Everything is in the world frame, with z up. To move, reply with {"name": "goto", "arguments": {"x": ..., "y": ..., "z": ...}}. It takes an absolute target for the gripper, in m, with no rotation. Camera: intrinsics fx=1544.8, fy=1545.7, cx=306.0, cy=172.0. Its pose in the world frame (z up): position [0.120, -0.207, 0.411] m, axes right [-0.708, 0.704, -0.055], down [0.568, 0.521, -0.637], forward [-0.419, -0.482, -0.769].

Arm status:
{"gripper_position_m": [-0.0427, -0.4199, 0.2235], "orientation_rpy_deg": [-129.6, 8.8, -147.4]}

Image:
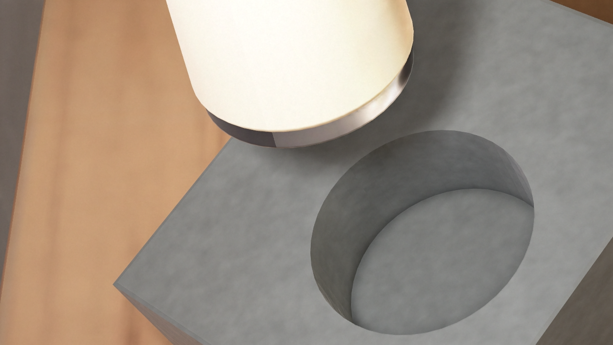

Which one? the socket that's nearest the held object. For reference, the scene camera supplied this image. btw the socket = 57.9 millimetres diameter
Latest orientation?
[-129.6, 8.8, -147.4]
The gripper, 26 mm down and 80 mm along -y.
{"name": "goto", "arguments": {"x": -0.0427, "y": -0.4999, "z": 0.1975}}
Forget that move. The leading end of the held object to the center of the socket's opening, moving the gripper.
{"name": "goto", "arguments": {"x": -0.0439, "y": -0.3843, "z": 0.1913}}
